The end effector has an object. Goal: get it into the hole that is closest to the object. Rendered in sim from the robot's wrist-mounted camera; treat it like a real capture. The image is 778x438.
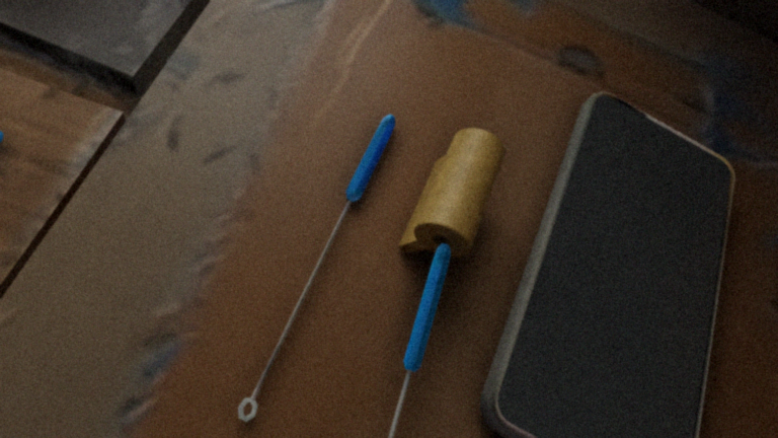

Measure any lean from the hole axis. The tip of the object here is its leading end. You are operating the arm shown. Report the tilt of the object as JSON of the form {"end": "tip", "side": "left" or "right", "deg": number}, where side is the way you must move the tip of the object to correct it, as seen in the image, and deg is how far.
{"end": "tip", "side": "right", "deg": 5}

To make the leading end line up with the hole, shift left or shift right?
Left

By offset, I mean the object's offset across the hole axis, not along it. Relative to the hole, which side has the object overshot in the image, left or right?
Right

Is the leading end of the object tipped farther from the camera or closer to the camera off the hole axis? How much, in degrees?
5 degrees closer

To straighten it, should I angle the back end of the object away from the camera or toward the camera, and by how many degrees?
Toward the camera, 5 degrees

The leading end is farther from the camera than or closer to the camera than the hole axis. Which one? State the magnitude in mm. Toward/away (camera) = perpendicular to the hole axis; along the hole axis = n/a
0 mm

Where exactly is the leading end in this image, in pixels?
[445, 245]

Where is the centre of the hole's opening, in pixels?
[441, 240]

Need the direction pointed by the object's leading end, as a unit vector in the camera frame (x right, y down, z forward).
[0.29, -0.86, 0.41]

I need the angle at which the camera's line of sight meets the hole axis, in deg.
61

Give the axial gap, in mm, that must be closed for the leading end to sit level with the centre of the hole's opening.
1 mm

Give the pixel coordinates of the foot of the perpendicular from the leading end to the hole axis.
[440, 242]

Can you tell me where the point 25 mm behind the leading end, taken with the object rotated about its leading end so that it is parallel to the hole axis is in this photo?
[421, 307]

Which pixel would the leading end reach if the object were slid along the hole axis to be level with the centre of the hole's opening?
[446, 243]
